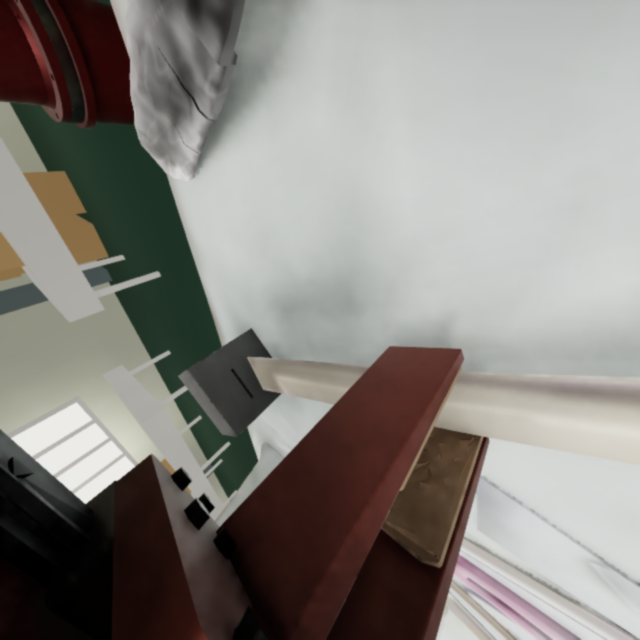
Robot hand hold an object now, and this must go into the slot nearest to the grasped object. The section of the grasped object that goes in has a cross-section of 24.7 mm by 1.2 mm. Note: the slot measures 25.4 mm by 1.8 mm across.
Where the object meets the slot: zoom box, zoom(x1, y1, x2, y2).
zoom(210, 300, 350, 440)
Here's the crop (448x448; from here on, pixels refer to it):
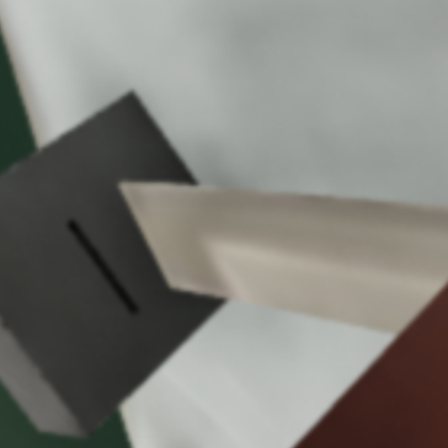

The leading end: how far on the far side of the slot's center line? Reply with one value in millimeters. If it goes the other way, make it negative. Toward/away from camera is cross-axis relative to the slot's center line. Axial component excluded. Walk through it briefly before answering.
Leading end at (145, 235), slot at (103, 267)
Gap along the axis ≈ 18.0 mm
Pushed straight in, it lands at (113, 246)
Its miss has a component of 15.1 px to the far side
Scale that way ≈ 4.46 px/mm
Offset = 15.1 / 4.46 = 3.4 mm
=> 3.4

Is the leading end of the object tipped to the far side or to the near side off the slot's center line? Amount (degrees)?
4 deg to the near side

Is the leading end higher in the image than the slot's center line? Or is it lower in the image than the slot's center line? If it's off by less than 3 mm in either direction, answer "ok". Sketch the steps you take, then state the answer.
Leading end at (145, 235), slot at (103, 267)
Gap along the axis ≈ 18.0 mm
Pushed straight in, it lands at (113, 246)
Its miss has a component of 17.6 px toward the top of the picture
Scale that way ≈ 4.53 px/mm
Offset = 17.6 / 4.53 = 3.9 mm
=> Higher

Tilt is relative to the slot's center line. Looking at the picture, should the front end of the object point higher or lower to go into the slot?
lower

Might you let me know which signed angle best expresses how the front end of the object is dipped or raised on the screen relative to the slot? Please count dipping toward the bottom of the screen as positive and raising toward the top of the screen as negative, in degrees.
-13°

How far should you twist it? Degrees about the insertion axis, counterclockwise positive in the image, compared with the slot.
+4

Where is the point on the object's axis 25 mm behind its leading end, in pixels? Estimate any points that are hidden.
(214, 243)

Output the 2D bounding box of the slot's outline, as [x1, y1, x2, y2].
[66, 218, 139, 316]

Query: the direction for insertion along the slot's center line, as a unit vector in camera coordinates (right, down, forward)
[-0.60, 0.30, 0.74]

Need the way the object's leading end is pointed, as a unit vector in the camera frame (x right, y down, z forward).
[-0.70, 0.10, 0.71]

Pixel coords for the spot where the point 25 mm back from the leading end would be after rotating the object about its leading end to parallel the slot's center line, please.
(200, 216)

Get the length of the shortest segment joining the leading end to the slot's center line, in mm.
5.2
